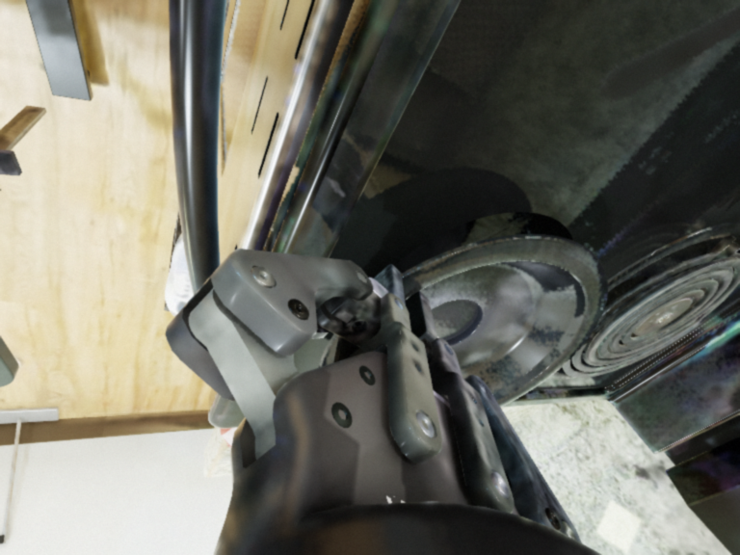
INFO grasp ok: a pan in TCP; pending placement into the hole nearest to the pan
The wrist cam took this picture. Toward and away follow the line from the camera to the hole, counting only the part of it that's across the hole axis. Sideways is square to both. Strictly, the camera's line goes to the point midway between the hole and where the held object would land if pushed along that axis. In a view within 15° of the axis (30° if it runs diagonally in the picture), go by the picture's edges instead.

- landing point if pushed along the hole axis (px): [441, 312]
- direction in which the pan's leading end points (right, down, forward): [-0.23, -0.65, 0.72]
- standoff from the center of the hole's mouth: 8 mm
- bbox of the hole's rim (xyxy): [353, 211, 573, 374]

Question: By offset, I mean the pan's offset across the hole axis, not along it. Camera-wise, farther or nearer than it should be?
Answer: Nearer

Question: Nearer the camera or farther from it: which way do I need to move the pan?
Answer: Farther from it.
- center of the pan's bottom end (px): [445, 320]

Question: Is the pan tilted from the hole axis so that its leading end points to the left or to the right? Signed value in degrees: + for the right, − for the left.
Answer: +1

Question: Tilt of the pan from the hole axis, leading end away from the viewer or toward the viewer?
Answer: away

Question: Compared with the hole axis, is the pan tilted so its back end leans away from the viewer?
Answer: no
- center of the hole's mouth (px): [465, 309]
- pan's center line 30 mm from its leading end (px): [463, 355]
